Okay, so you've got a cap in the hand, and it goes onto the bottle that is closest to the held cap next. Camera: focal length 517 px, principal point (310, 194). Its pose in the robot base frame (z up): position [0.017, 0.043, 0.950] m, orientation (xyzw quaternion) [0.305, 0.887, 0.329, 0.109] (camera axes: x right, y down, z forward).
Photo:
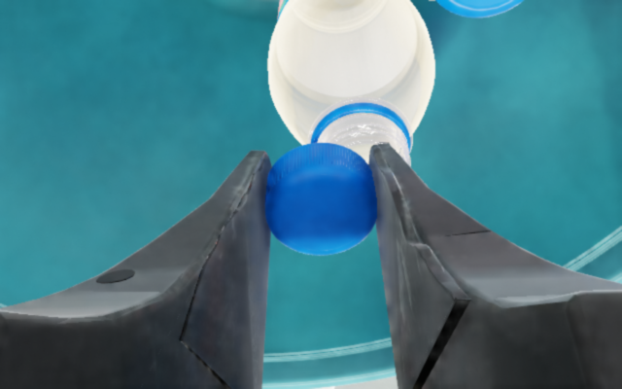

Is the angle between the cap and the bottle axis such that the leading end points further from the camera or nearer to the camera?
Further
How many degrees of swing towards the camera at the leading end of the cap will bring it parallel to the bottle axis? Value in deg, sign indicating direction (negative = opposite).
2.8
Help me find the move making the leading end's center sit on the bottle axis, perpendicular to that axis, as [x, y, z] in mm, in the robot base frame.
[-10.8, 6.9, 0.0]
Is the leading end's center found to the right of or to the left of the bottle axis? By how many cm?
Left, 1.28 cm
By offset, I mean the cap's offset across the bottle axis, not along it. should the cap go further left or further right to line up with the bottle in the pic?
further right
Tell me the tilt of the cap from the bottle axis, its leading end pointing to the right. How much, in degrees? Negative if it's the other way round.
-1.0
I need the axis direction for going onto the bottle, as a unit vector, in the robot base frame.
[0.00, 0.00, -1.00]
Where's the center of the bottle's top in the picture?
(364, 175)
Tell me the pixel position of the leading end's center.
(320, 188)
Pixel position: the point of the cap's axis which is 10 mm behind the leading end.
(321, 210)
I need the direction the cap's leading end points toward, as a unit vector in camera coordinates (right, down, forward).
[-0.02, -0.61, 0.79]
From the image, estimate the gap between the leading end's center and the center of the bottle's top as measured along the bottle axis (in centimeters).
0.40 cm
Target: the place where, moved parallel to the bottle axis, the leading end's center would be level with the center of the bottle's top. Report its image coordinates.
(320, 179)
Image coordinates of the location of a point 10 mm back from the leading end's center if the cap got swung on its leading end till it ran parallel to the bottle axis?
(321, 212)
